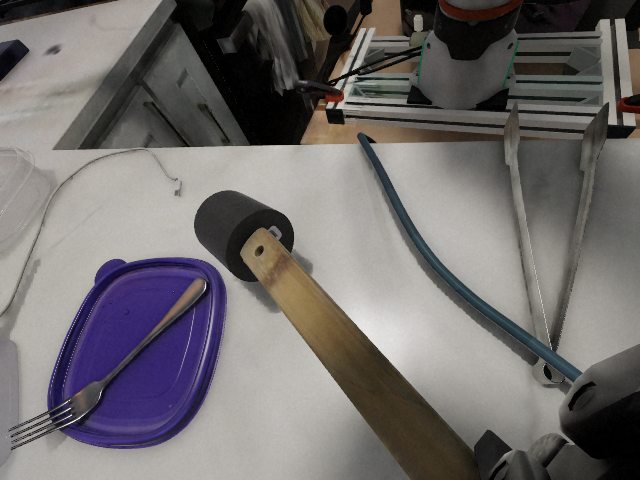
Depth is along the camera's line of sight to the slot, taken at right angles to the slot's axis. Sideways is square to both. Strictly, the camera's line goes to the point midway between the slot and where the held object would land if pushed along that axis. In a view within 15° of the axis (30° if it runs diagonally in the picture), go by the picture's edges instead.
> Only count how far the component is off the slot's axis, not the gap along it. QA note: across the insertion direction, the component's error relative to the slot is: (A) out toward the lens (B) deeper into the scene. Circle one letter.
A

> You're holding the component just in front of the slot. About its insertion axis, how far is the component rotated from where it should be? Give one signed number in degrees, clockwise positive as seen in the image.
-10.3°

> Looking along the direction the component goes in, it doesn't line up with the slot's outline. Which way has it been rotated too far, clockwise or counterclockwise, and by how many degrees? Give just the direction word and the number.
counterclockwise 10.3

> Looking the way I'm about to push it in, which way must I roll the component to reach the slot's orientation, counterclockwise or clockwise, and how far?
Clockwise, 10.3°.

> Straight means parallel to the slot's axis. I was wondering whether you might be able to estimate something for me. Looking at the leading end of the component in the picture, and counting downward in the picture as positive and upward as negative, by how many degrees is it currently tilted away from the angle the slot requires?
-8.7°

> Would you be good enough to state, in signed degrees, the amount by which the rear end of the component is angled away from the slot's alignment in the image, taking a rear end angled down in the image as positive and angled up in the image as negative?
+8.7°

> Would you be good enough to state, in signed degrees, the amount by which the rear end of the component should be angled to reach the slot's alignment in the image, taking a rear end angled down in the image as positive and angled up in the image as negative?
-8.7°
